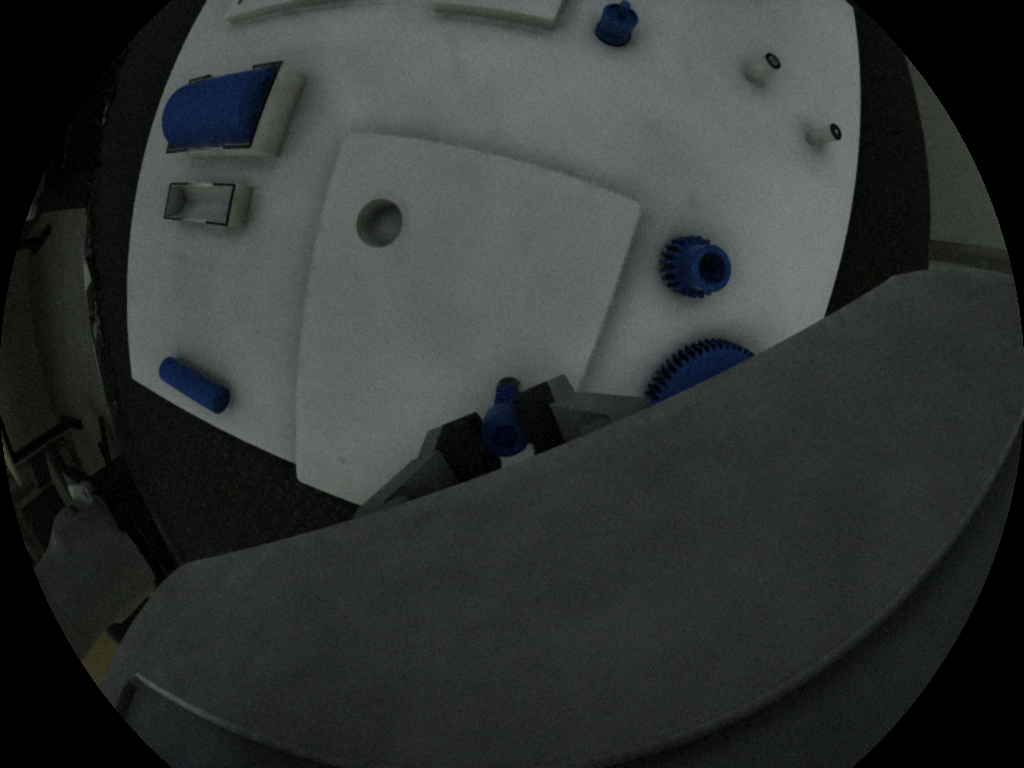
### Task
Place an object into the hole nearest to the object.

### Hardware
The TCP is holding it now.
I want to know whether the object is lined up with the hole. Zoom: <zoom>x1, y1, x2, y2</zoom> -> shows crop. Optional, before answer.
<zoom>470, 350, 570, 450</zoom>
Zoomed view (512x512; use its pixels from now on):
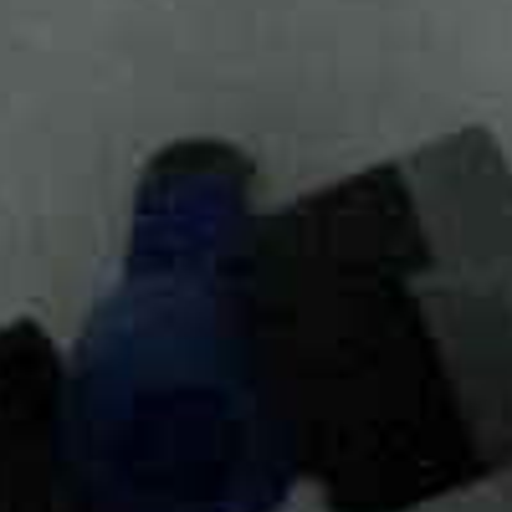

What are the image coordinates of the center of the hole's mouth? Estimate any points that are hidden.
(202, 202)

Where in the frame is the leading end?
(194, 227)

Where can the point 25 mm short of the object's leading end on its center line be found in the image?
(180, 416)

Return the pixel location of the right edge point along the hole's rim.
(268, 208)

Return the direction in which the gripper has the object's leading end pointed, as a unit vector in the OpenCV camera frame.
[0.02, -0.36, 0.93]

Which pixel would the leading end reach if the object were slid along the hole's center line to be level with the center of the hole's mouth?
(198, 190)

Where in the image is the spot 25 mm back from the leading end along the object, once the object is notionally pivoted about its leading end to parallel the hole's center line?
(177, 406)

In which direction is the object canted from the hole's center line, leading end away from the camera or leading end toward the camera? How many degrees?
Toward, 1 degree

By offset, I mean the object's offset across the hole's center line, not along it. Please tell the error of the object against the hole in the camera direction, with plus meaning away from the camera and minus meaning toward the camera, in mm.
-0.9 mm
